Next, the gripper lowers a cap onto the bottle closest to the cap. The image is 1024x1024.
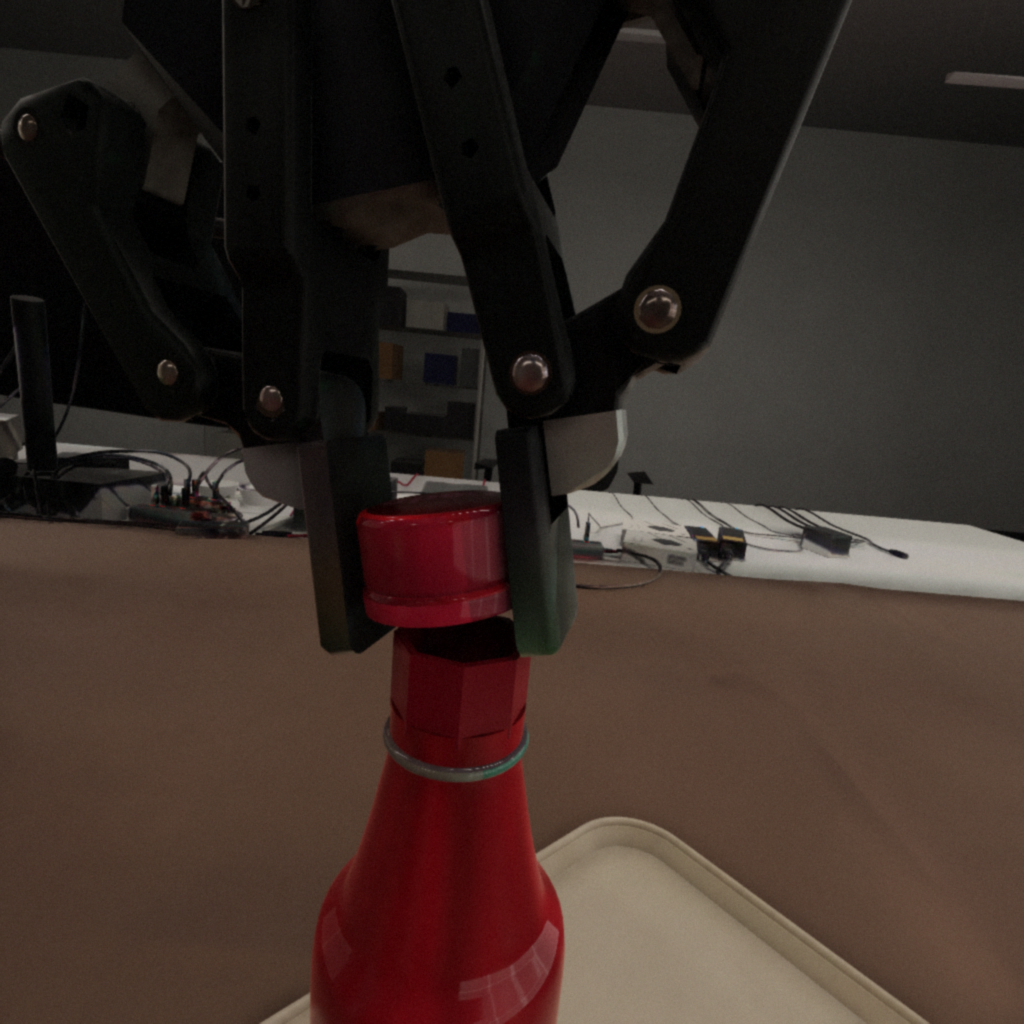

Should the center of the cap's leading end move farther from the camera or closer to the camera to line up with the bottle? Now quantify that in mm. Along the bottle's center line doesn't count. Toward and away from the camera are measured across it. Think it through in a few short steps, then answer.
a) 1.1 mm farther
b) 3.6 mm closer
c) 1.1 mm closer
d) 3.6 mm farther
Lower end at [448, 597], bottle at [464, 634]
Gap along the axis ≈ 5.3 mm
Pushed straight on, it lands at [446, 625]
Its miss has a component of 8.4 px farther from the camera
Scale that way ≈ 2.33 px/mm
Offset = 8.4 / 2.33 = 3.6 mm
Final answer: b

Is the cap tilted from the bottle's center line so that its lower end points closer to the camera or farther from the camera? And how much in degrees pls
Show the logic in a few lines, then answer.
If it were straight, the cap would be seen about 69° from end-on
It's seen about 73° from end-on
Its tail end leans 73 - 69 = 4° farther from the camera, so its lower end points closer to the camera
Final answer: Closer, 4°

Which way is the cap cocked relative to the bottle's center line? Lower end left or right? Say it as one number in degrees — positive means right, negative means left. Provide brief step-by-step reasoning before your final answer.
Lower end at [448, 597]
10 mm back along its center line: [442, 542]
If it were straight, that would be at [452, 543]
The difference has a component of 10.1 px left
At about 5.74 px/mm, that's 10.1 / 5.74 = 1.8 mm
Its tail end leans asin(1.8 / 10) = 10° that way, so its lower end points right
Final answer: +10

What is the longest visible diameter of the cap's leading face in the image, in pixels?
166 px

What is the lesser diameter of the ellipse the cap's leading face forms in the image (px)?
50 px

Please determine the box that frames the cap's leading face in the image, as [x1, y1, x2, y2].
[365, 573, 530, 628]

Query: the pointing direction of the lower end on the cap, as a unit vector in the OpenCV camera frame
[0.09, 0.98, 0.17]

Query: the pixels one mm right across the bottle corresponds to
5.7
